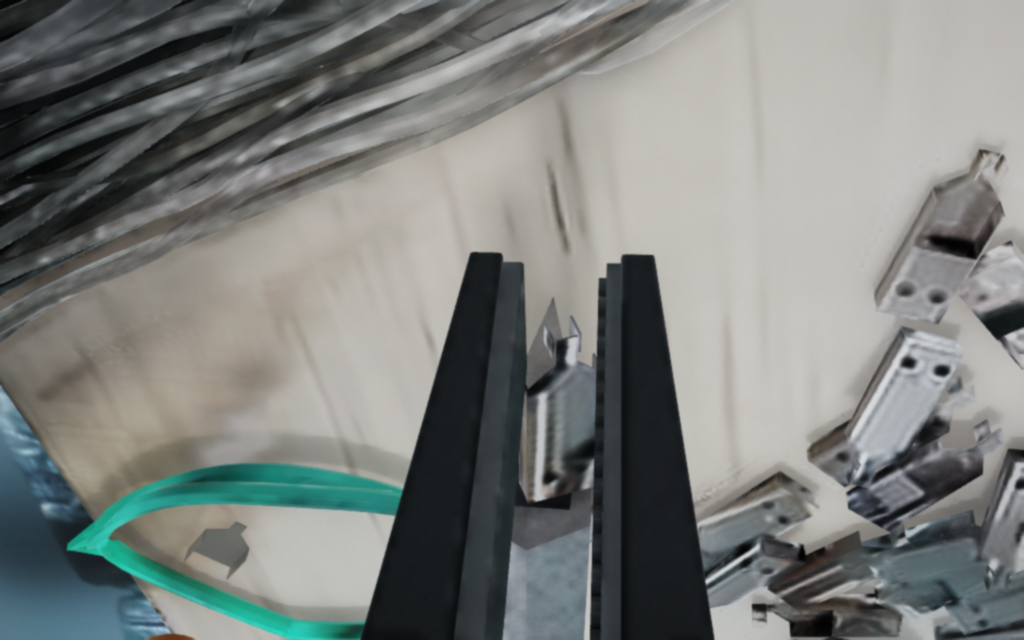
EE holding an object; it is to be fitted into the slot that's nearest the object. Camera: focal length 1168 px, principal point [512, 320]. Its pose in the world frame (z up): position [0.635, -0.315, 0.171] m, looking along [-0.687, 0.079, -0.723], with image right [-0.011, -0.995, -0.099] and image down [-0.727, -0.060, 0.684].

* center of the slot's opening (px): [532, 494]
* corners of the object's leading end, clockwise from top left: [519, 483], [589, 465], [599, 485], [527, 504]
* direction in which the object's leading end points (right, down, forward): [0.02, 0.73, 0.68]
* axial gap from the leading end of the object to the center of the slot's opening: 2.8 mm
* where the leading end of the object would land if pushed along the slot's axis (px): [558, 495]
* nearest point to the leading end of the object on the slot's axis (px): [532, 483]
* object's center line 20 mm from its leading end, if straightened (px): [561, 400]
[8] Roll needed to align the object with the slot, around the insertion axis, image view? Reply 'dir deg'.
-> cw 23
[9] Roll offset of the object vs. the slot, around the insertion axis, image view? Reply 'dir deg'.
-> ccw 23
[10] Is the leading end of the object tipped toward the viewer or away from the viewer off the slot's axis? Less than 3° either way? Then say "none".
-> none
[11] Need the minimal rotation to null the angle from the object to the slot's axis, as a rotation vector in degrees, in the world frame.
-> [0, 0, 0]
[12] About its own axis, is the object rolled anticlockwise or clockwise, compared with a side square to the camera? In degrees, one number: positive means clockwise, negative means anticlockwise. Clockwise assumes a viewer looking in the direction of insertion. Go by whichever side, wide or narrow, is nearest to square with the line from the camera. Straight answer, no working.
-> -20
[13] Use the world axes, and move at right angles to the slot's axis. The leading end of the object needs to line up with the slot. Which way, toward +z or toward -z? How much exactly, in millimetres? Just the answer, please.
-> 0.2 mm +z
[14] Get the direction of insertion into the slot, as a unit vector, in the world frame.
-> [-1.00, 0.00, 0.00]
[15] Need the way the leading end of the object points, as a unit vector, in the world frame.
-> [-1.00, 0.00, 0.00]
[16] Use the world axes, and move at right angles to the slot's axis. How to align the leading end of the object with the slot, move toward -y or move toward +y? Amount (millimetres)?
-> 4.3 mm +y
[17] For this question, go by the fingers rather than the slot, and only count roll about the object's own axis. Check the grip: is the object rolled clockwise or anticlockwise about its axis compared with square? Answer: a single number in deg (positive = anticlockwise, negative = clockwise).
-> 21
